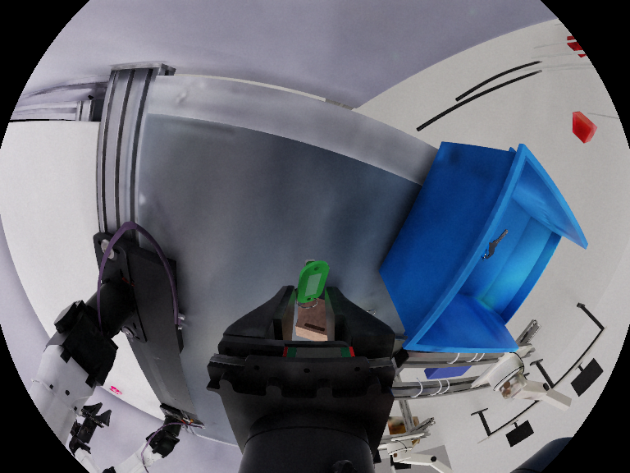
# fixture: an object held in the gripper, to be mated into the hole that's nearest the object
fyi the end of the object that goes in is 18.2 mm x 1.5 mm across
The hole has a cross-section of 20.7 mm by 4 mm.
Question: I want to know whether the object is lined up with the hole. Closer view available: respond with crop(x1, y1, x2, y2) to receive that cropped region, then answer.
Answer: crop(250, 250, 350, 350)
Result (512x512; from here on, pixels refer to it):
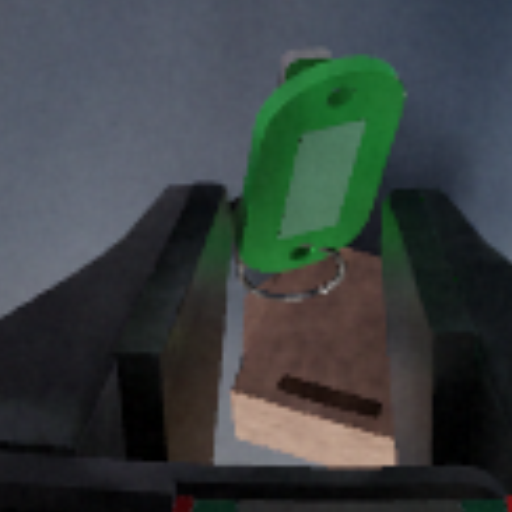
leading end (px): (285, 299)
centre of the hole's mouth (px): (329, 397)
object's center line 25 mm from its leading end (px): (303, 219)
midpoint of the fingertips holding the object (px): (306, 272)
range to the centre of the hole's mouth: 22.7 cm
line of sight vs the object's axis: 30.8 degrees
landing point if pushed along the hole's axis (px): (288, 376)
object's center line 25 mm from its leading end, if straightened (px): (282, 221)
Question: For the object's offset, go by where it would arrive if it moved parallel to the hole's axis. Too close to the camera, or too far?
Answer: Too far.
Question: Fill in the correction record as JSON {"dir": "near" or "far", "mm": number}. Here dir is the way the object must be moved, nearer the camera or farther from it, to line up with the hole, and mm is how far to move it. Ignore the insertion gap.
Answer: {"dir": "near", "mm": 4.5}
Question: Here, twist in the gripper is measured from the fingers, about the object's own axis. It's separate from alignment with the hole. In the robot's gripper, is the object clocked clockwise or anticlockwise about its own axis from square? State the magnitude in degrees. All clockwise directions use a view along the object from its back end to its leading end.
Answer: 4.1 degrees anticlockwise
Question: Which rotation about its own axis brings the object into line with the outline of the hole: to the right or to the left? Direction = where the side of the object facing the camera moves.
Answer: left
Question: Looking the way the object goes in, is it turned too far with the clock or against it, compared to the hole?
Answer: Against it
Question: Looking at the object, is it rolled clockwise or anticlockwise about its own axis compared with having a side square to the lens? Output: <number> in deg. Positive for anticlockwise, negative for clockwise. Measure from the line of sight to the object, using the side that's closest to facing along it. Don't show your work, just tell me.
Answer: 13.5
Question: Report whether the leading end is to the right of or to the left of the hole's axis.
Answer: left
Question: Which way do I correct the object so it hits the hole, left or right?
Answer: right
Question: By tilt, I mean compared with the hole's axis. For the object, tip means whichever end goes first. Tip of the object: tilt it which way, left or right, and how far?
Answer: 7.3° to the right
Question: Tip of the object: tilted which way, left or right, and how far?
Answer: 7.3° to the left
